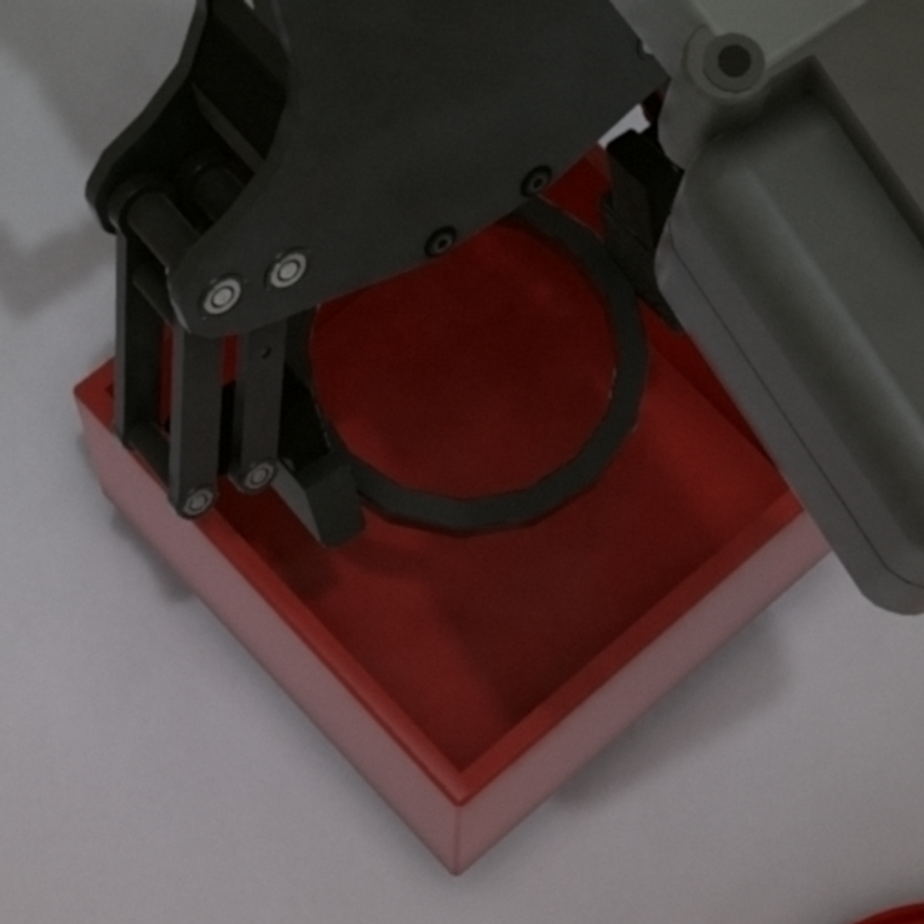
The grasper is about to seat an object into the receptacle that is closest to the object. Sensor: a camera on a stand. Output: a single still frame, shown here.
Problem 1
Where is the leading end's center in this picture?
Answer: (461, 362)

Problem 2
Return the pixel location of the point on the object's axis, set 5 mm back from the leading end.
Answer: (463, 350)

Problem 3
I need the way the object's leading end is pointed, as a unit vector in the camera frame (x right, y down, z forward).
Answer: [-0.03, 0.28, 0.96]

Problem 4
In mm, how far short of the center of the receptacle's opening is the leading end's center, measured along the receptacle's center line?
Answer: 10.7 mm

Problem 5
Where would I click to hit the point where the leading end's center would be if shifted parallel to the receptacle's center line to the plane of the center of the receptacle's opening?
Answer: (460, 389)

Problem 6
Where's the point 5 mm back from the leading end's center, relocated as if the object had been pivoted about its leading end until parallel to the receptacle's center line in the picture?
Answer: (461, 349)

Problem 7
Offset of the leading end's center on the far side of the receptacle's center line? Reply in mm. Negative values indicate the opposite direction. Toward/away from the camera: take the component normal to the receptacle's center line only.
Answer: 3.1

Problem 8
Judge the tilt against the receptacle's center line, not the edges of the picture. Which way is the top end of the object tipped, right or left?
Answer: It's tipped right.

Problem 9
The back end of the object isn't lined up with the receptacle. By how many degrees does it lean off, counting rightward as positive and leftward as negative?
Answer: +3°

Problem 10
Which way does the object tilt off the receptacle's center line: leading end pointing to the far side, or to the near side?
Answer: Far side

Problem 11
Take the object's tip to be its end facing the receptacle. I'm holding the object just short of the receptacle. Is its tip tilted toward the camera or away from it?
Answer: Away from the camera.
